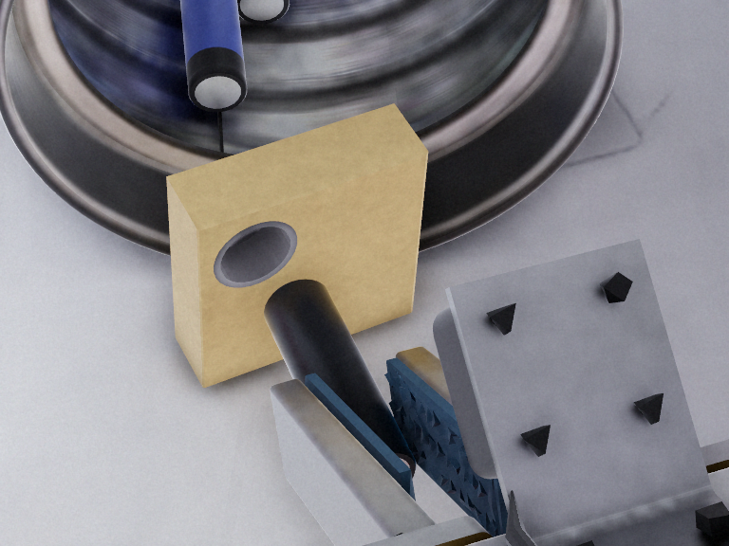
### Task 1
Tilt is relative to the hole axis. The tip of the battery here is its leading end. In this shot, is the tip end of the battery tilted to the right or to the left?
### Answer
It's tilted to the right.
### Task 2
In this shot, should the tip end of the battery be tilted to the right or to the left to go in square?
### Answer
It should be tilted to the left.
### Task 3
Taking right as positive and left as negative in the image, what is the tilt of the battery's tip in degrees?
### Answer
4°
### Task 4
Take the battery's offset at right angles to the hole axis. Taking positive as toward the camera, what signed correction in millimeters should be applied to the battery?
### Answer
+7.5 mm
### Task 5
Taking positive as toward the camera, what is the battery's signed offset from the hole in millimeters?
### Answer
-7.5 mm
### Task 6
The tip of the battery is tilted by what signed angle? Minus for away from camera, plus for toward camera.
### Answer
-8°
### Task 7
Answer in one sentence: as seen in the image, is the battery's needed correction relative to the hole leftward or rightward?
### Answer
Its needed correction is leftward.
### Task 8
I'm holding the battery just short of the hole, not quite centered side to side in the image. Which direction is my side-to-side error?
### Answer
Rightward.
